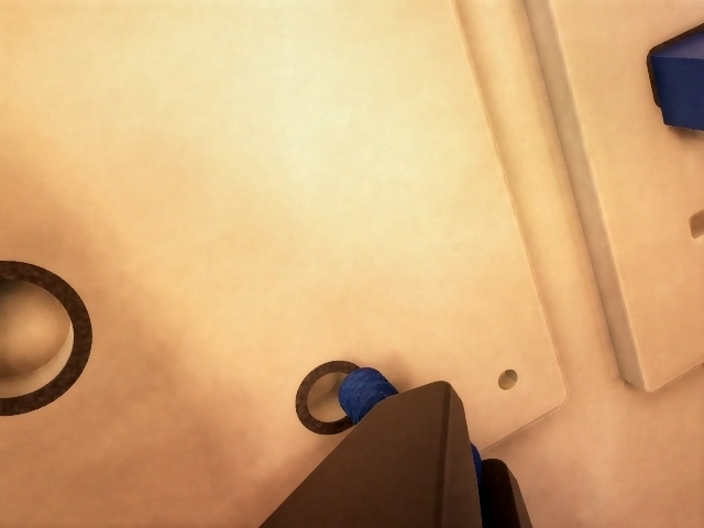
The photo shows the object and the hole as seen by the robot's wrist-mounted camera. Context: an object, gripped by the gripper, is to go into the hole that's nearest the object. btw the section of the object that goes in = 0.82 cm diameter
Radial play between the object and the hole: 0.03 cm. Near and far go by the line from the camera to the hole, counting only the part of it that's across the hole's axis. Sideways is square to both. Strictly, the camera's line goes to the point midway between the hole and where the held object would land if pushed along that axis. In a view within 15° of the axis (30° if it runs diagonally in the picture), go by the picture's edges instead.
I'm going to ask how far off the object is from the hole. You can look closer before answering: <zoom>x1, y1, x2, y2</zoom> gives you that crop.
<zoom>250, 280, 430, 460</zoom>
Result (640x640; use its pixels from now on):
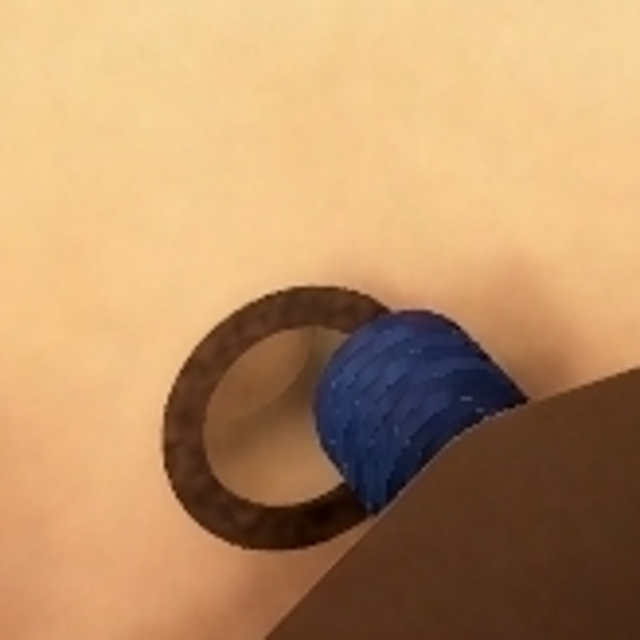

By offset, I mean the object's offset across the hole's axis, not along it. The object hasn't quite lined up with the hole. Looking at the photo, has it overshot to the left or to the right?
It has overshot to the right.

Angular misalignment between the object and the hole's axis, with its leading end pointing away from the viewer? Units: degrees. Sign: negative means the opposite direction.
-1

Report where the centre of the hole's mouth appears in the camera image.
[298, 420]

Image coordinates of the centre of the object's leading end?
[395, 392]

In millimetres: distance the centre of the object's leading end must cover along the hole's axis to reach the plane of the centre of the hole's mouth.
1 mm

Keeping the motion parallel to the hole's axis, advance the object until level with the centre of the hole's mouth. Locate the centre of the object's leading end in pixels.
[386, 382]
